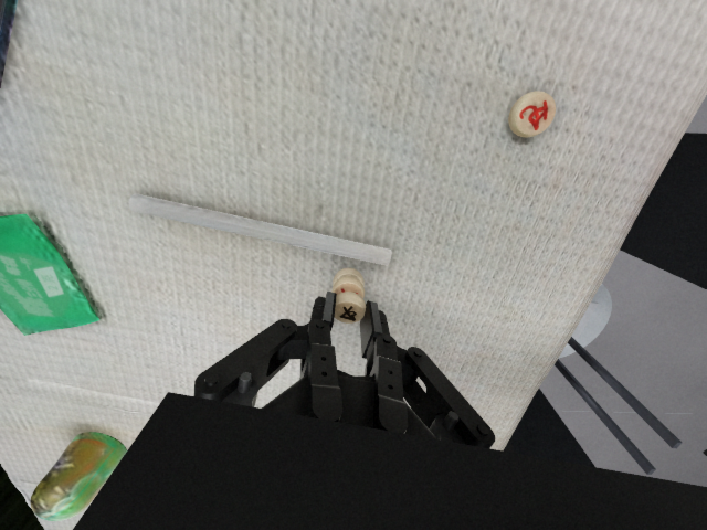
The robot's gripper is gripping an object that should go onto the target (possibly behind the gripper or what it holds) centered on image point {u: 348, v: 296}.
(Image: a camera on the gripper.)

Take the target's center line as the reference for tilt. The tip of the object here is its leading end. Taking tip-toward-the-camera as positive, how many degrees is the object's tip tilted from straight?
13 degrees

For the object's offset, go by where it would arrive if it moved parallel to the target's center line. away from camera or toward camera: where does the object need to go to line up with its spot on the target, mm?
toward camera, 3.0 mm

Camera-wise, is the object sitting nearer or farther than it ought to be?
farther
